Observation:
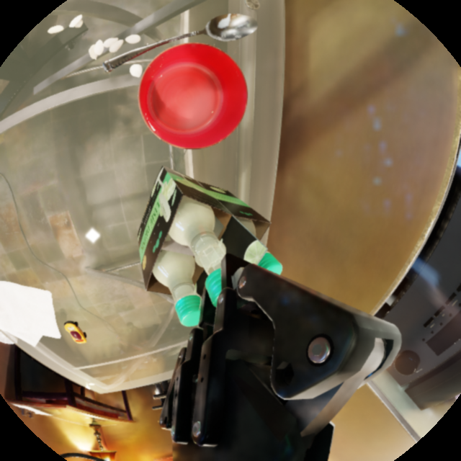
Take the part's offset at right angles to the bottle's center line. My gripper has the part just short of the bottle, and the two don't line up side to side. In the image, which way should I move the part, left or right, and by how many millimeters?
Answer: Right, 2 mm
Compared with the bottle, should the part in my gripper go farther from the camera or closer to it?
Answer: It should go closer to the camera.
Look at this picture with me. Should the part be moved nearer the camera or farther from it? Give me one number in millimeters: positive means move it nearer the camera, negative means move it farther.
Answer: +3 mm
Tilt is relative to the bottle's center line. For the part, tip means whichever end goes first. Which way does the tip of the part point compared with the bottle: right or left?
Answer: Right
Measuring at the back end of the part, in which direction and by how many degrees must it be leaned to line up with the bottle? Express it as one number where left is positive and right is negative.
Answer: -6°
